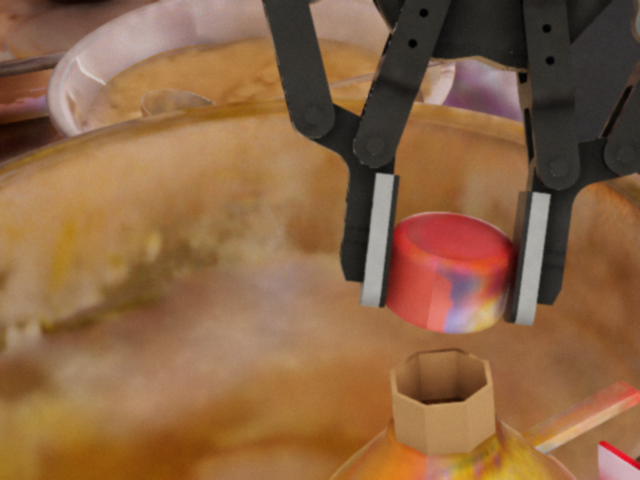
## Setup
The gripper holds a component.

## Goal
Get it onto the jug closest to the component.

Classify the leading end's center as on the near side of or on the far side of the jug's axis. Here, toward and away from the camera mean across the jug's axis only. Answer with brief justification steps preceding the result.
Leading end at [442, 304], jug at [440, 377]
Gap along the axis ≈ 8.8 mm
Pushed straight on, it lands at [444, 329]
Its miss has a component of 47.1 px to the far side
Scale that way ≈ 1.97 px/mm
Offset = 47.1 / 1.97 = 23.9 mm
=> far side
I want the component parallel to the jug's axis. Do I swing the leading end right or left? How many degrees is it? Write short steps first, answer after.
Leading end at [442, 304]
20 mm back along its center line: [452, 243]
If it were straight, that would be at [439, 245]
The difference has a component of 13.5 px right
At about 3.53 px/mm, that's 13.5 / 3.53 = 3.8 mm
Its back end leans asin(3.8 / 20) = 11° that way, so its leading end points left
=> 11 degrees right
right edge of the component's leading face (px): [504, 311]
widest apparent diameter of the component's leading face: 124 px
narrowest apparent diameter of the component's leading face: 59 px
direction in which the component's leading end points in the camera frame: [-0.12, 0.88, 0.46]
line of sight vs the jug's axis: 55 degrees
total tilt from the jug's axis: 12 degrees
